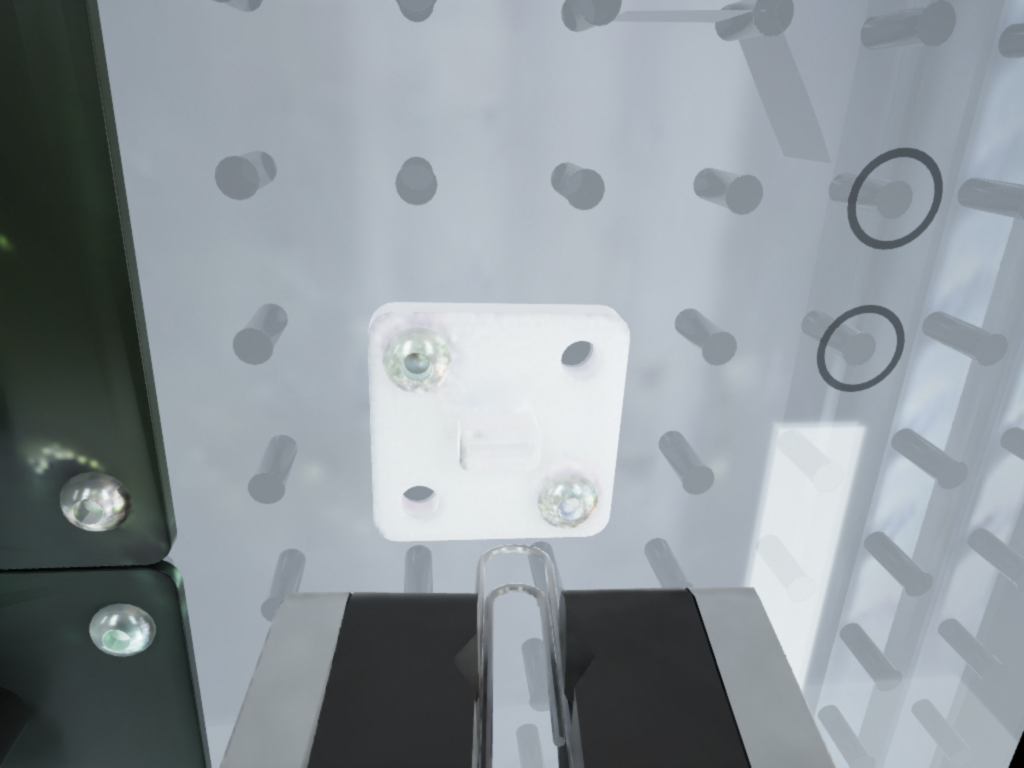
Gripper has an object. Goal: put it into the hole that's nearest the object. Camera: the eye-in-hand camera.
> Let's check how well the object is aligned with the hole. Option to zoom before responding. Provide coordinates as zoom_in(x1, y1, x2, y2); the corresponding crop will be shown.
zoom_in(170, 238, 700, 768)
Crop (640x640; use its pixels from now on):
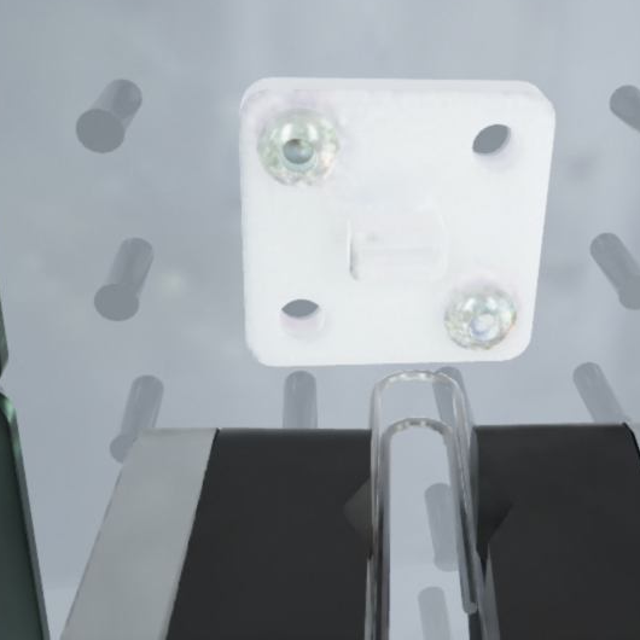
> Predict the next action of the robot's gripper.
Tilt the object's back end 4° right and 7° away from the camera, pivoting on its leading end. Turn it 2° clockwise, as seen from its back end. Move the object 0.9 mm right and 6.1 mm away from the camera. Then guide it straight in.
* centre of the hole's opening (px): (399, 256)
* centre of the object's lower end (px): (415, 371)
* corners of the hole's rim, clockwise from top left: (361, 249), (438, 248), (437, 264), (360, 265)
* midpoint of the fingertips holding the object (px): (421, 478)
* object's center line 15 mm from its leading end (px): (419, 475)
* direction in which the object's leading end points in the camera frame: [-0.02, -0.27, 0.96]
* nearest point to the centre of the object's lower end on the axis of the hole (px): (436, 424)
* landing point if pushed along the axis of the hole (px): (383, 215)
